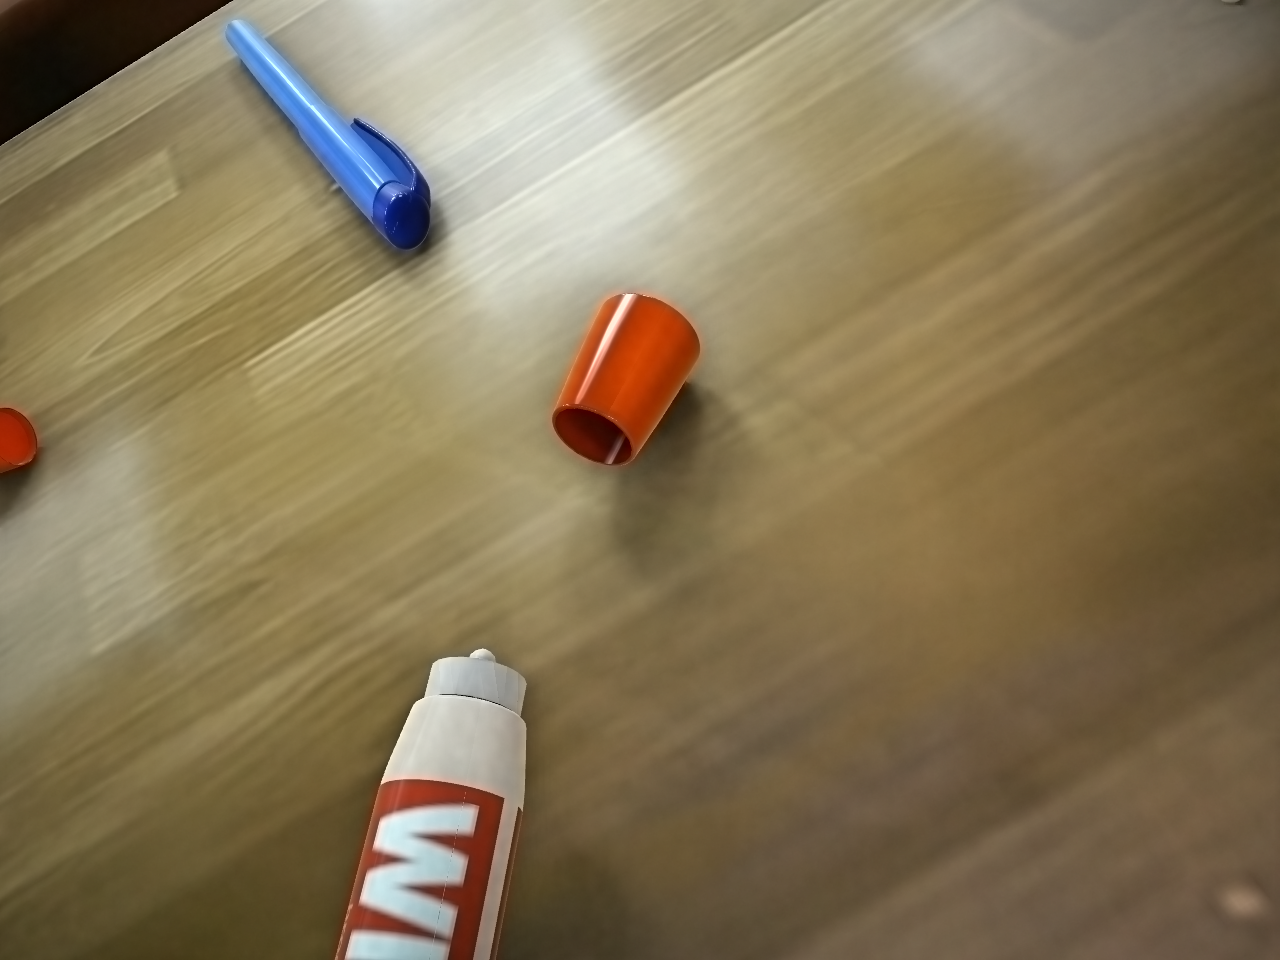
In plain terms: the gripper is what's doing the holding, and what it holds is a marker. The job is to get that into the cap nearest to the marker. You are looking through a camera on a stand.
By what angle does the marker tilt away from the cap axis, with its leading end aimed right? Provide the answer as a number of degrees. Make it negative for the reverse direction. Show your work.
Leading end at (484,650)
30 mm back along its center line: (433,881)
If it were straight, that would be at (369,862)
The difference has a component of 65.0 px right
At about 8.35 px/mm, that's 65.0 / 8.35 = 7.8 mm
Its rear end leans asin(7.8 / 30) = 15° that way, so its leading end points left
Final answer: -15

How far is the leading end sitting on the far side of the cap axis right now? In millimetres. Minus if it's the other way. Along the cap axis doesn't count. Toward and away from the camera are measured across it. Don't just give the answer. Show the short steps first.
Leading end at (484,650), cap at (593,436)
Gap along the axis ≈ 40.3 mm
Pushed straight in, it lands at (605,426)
Its miss has a component of 14.8 px closer to the camera
Scale that way ≈ 3.42 px/mm
Offset = 14.8 / 3.42 = 4.3 mm
Final answer: -4.3
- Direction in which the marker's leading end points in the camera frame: [0.13, -0.84, 0.52]
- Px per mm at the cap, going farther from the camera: 3.3
